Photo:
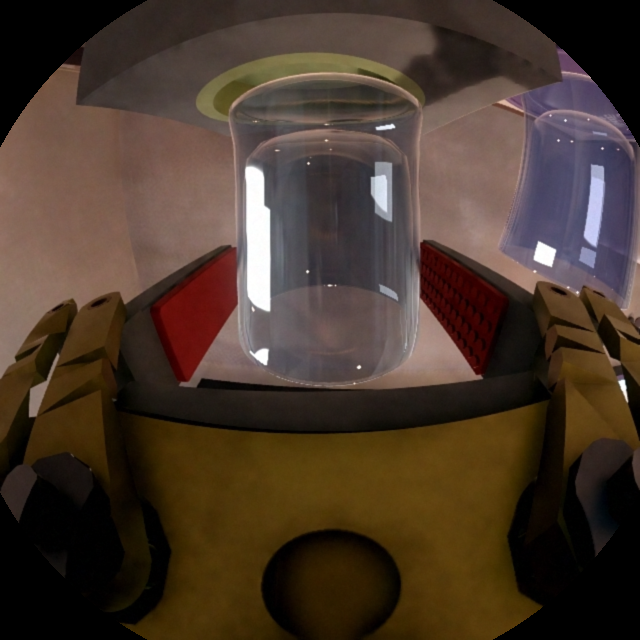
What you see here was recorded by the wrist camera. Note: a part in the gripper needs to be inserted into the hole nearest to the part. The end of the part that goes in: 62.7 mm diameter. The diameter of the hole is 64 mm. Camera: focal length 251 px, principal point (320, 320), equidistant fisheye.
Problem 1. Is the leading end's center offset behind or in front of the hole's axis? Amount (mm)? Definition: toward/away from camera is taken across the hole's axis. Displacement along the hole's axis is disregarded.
In front, 0.9 mm

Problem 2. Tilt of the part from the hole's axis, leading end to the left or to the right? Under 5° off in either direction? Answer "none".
none
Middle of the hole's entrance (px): (310, 102)
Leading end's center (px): (325, 105)
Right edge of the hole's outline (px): (403, 108)
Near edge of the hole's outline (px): (306, 62)
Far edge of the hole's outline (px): (312, 122)
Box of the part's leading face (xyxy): [230, 69, 420, 124]
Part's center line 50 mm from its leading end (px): (328, 241)
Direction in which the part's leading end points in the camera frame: [-0.02, -0.85, -0.52]
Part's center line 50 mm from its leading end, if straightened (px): (326, 242)
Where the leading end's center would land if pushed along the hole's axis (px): (325, 101)
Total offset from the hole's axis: 5.1 mm
